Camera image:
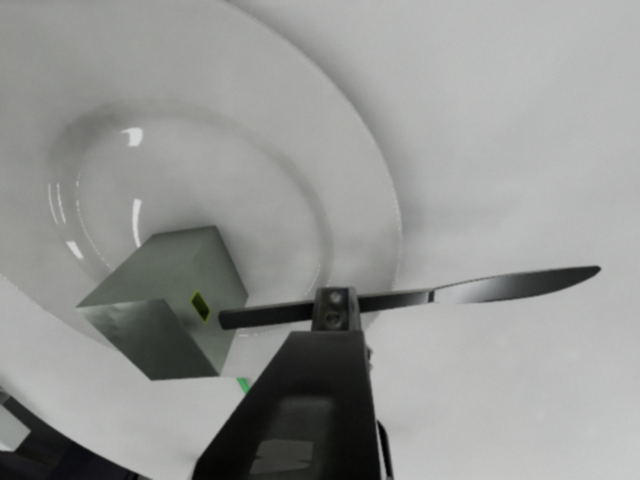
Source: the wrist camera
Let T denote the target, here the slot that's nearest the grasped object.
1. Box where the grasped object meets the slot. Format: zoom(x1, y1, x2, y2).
zoom(160, 250, 310, 400)
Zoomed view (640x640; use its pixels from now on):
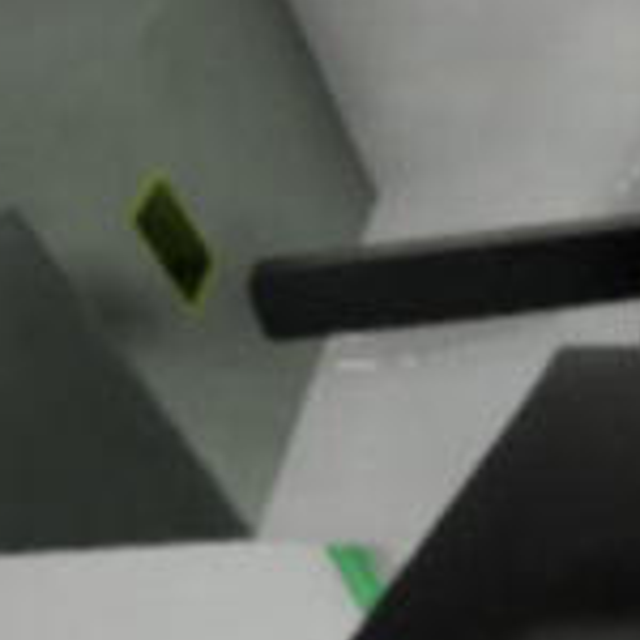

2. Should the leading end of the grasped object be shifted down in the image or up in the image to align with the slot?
up

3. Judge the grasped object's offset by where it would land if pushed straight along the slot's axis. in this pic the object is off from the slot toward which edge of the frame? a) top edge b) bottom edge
b

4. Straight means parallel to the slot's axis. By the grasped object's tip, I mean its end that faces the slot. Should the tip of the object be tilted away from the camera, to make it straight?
Yes

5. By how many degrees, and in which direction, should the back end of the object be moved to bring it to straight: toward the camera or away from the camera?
7°, toward the camera

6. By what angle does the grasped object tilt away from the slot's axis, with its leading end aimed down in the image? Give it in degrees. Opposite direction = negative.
1

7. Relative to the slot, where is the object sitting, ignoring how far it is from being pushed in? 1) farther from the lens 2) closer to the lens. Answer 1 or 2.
1

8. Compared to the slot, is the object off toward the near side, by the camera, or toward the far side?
Toward the far side, 5.4 mm.

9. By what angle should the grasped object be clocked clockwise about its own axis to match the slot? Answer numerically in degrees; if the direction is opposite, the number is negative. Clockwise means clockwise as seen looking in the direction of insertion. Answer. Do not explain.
-10

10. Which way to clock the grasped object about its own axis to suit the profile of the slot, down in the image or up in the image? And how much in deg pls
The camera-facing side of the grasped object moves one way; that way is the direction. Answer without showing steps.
down, 10 degrees

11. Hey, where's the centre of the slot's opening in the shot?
(175, 241)

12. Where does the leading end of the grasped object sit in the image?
(258, 302)

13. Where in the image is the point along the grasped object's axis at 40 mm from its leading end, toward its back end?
(574, 262)

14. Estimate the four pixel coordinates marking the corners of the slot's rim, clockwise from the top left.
(160, 175), (213, 260), (190, 307), (133, 221)

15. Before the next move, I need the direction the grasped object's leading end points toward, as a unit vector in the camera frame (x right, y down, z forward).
[-0.99, 0.12, 0.00]

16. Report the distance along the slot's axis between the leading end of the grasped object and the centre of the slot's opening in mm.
7.9 mm

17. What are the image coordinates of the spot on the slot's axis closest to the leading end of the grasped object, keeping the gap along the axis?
(235, 235)

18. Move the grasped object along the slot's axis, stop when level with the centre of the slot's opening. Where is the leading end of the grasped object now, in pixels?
(200, 307)
